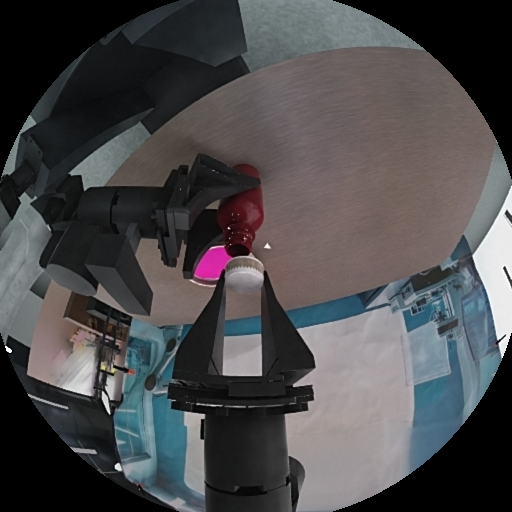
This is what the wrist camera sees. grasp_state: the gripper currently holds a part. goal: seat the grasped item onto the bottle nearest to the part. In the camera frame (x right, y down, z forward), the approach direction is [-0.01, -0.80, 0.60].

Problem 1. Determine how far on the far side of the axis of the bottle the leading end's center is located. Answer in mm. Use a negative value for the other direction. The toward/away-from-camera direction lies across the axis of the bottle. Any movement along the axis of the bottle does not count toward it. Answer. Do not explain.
-15
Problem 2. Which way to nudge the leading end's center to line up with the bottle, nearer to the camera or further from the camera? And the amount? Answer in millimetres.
Further, 15 mm
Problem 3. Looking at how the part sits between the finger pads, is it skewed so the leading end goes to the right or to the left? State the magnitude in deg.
Right, 1°
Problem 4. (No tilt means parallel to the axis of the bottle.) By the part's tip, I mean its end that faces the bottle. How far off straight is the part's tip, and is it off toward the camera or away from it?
6°, away from the camera
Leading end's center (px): (244, 268)
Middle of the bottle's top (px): (237, 251)
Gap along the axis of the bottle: 28 mm
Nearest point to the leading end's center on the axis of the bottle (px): (236, 277)
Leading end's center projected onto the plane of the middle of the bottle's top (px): (245, 241)
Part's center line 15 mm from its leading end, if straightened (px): (243, 285)
